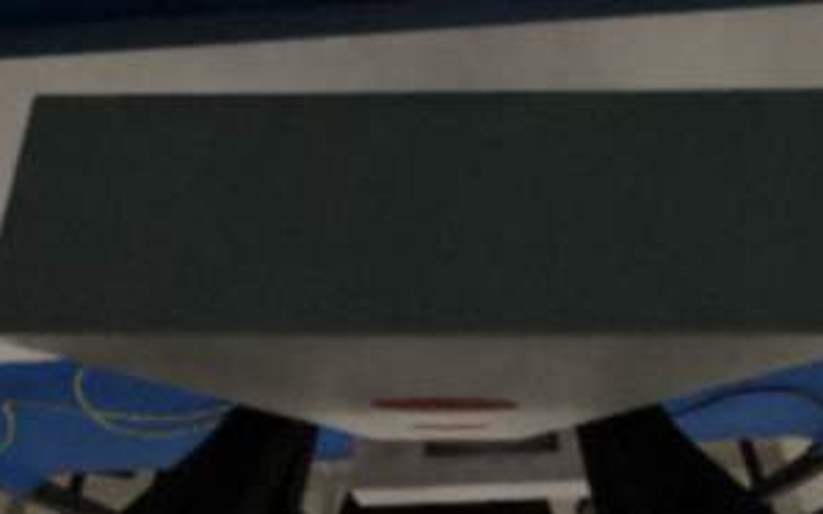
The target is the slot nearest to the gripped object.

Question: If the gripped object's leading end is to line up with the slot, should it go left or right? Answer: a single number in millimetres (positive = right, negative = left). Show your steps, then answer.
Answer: Leading end at [447, 418], slot at [489, 430]
Gap along the axis ≈ 26.5 mm
Pushed straight in, it lands at [449, 439]
Its miss has a component of 39.9 px left
Scale that way ≈ 2.31 px/mm
Offset = 39.9 / 2.31 = 17.3 mm
So: 17.3
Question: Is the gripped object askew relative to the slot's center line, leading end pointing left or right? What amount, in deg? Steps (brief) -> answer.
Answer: Leading end at [447, 418]
50 mm back along its center line: [447, 409]
If it were straight, that would be at [444, 367]
The difference has a component of 4.5 px right
At about 3.08 px/mm, that's 4.5 / 3.08 = 1.5 mm
Its rear end leans asin(1.5 / 50) = 2° that way, so its leading end points left
So: 2° left
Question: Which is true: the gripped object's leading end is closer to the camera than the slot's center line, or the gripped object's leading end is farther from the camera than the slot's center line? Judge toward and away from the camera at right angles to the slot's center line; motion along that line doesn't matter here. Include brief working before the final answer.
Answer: Leading end at [447, 418], slot at [489, 430]
Gap along the axis ≈ 26.5 mm
Pushed straight in, it lands at [449, 439]
Its miss has a component of 10.6 px closer to the camera
Scale that way ≈ 2.31 px/mm
Offset = 10.6 / 2.31 = 4.6 mm
So: closer
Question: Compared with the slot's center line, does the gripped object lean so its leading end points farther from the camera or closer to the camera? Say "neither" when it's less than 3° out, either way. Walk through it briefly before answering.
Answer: Leading end at [447, 418]
50 mm back along its center line: [447, 409]
If it were straight, that would be at [444, 367]
The difference has a component of 39.2 px closer to the camera
At about 2.95 px/mm, that's 39.2 / 2.95 = 13.3 mm
Its rear end leans asin(13.3 / 50) = 15° that way, so its leading end points farther from the camera
So: farther
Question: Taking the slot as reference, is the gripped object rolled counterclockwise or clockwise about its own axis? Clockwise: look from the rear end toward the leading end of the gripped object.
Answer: clockwise
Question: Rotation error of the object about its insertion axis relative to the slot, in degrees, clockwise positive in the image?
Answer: +2
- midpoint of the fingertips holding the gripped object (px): [446, 350]
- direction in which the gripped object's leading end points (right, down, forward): [0.02, 0.33, 0.94]
